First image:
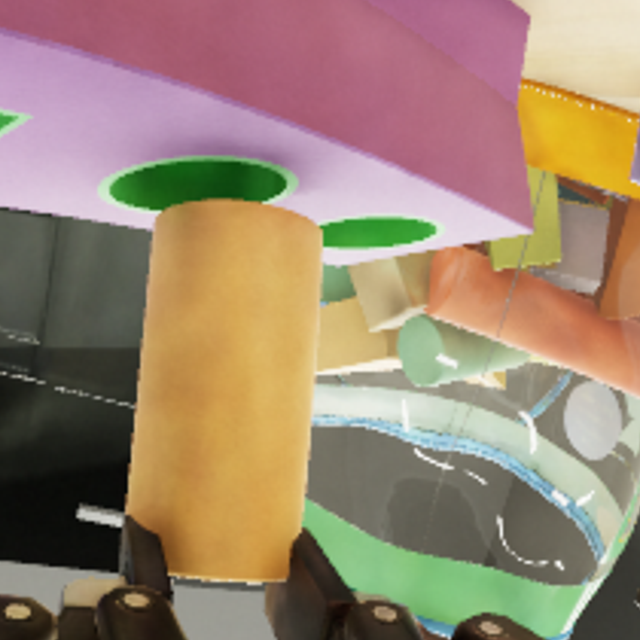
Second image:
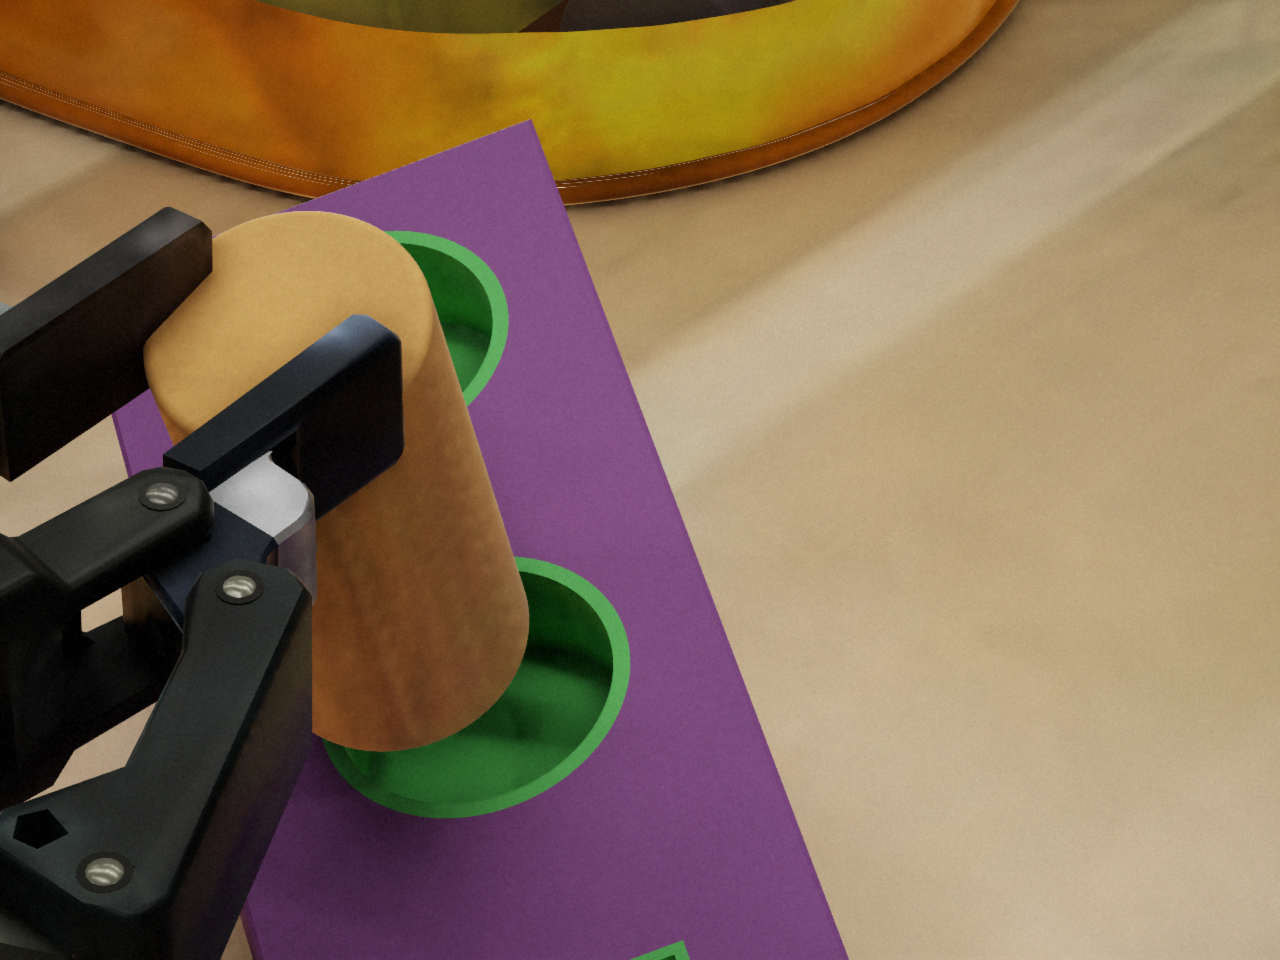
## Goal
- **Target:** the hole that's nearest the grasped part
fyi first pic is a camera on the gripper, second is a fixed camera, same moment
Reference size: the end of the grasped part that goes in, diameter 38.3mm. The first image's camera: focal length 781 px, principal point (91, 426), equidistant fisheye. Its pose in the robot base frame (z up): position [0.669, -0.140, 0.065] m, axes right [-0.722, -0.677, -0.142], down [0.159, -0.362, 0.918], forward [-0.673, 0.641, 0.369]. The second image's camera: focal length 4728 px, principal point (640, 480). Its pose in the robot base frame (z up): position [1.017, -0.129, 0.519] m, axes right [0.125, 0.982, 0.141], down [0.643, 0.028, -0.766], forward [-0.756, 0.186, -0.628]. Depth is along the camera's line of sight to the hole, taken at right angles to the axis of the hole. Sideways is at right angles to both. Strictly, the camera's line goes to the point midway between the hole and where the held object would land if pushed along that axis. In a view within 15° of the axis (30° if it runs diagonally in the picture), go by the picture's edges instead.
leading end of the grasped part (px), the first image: (238, 226)
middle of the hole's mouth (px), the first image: (198, 188)
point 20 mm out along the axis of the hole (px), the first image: (203, 274)
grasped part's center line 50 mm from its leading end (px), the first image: (222, 451)
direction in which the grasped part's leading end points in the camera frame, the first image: [0.09, -1.00, 0.03]
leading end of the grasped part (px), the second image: (398, 636)
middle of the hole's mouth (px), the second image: (473, 684)
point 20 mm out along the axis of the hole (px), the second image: (436, 598)
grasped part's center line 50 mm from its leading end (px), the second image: (324, 438)
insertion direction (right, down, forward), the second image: [0.23, 0.62, 0.75]
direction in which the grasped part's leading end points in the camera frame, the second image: [0.15, 0.55, 0.82]
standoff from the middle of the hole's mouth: 9.8 mm
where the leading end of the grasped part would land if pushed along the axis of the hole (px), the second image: (416, 678)
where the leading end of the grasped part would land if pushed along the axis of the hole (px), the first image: (235, 184)
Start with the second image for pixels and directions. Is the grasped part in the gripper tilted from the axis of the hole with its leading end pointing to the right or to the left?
left
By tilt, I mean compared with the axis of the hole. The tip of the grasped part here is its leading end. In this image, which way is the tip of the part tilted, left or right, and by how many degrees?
Left, 2 degrees
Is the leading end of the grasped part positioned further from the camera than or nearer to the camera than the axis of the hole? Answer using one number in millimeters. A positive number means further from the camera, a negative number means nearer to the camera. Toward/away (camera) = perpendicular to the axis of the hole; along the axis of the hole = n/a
5.3
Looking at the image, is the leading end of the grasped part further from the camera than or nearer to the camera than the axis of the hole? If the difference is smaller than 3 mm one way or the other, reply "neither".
further
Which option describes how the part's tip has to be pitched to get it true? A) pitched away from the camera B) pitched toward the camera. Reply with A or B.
B
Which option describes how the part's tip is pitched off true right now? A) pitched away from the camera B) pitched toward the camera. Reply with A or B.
A
